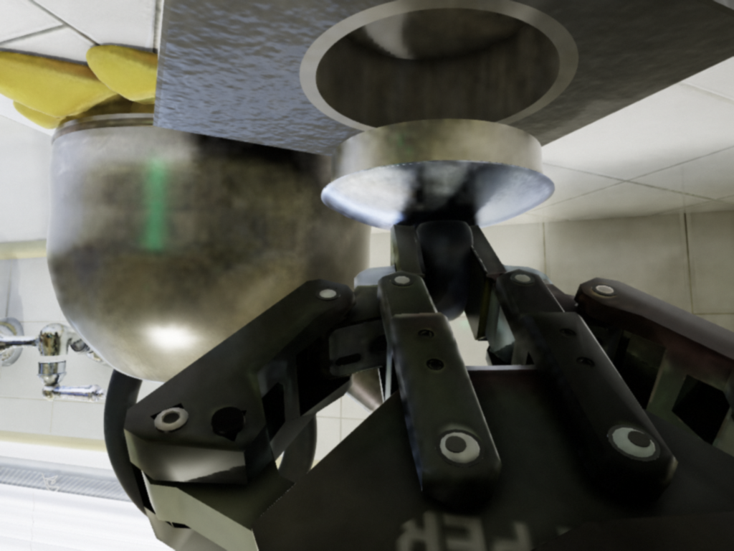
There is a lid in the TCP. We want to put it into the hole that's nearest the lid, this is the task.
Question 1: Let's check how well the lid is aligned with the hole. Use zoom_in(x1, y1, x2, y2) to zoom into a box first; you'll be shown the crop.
zoom_in(250, 0, 680, 430)
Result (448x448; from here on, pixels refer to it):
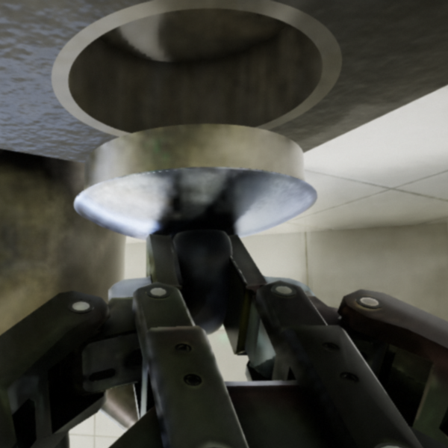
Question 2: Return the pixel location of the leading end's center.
(191, 168)
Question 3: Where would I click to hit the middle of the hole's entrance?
(191, 88)
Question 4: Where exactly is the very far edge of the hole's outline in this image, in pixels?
(191, 138)
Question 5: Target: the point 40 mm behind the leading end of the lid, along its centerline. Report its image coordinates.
(192, 293)
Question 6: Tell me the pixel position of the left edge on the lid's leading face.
(86, 172)
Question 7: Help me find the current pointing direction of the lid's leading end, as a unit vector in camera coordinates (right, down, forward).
[0.00, -0.99, 0.11]
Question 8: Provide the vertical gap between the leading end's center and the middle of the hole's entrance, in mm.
22.4 mm
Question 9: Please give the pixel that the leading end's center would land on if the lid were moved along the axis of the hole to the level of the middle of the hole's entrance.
(190, 101)
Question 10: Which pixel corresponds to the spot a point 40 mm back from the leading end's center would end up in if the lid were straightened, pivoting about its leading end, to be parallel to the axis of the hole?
(191, 292)
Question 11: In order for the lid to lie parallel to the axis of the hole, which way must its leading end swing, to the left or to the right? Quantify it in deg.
Right, 0.4 degrees
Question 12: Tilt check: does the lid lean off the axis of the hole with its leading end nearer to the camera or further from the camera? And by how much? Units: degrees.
Nearer, 1.1 degrees
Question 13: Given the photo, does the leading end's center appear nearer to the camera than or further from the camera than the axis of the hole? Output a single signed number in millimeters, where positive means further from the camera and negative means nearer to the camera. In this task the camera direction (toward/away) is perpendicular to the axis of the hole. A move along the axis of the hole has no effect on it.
8.5
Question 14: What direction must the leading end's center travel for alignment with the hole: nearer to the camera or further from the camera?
Nearer
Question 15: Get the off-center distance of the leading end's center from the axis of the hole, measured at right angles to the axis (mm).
8.5 mm
